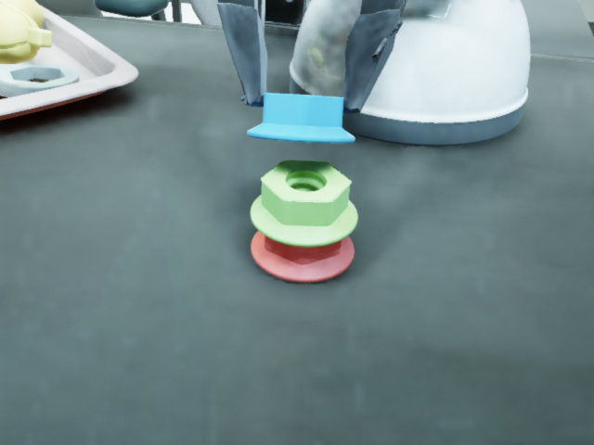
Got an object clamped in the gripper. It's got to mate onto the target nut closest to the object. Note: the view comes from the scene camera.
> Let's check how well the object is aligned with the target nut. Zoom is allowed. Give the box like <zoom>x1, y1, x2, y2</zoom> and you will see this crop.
<zoom>220, 60, 420, 260</zoom>
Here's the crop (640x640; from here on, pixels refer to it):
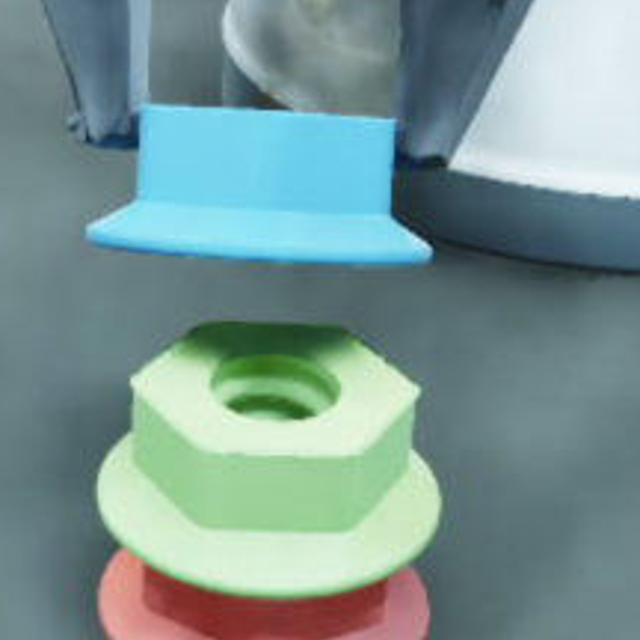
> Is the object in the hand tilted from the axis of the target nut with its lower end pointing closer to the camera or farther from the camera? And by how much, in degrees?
Closer, 23 degrees
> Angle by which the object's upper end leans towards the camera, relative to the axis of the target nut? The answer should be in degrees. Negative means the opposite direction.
-23
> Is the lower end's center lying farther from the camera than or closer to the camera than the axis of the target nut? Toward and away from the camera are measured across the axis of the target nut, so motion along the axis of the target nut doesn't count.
Farther
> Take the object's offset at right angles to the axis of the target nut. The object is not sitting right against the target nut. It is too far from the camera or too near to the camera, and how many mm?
Too far from the camera, by 12.8 mm.
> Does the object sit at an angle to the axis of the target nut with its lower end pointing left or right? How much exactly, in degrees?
0 degrees
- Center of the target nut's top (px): (275, 384)
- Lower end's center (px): (258, 252)
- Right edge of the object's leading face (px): (429, 263)
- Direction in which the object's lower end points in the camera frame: [-0.06, 0.98, 0.20]
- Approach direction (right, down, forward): [-0.05, 0.83, 0.56]
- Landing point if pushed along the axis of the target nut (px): (254, 319)
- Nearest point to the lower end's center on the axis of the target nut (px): (279, 314)
